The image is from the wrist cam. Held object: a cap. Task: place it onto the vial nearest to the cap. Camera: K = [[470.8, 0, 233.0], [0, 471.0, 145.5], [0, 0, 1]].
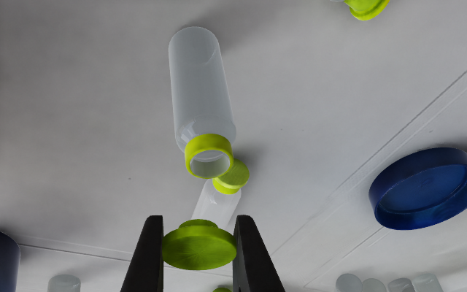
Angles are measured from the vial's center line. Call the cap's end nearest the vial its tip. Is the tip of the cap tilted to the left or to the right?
The tip is tilted to the right.
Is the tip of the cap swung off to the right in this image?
Yes.
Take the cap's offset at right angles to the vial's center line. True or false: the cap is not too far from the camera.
True
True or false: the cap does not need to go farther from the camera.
False
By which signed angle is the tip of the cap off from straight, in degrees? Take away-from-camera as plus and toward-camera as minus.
-4°
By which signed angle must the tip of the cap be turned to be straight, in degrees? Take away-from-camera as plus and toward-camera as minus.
+4°
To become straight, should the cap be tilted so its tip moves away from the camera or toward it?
It should be tilted so its tip moves away from the camera.
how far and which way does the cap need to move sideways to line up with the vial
5 mm right
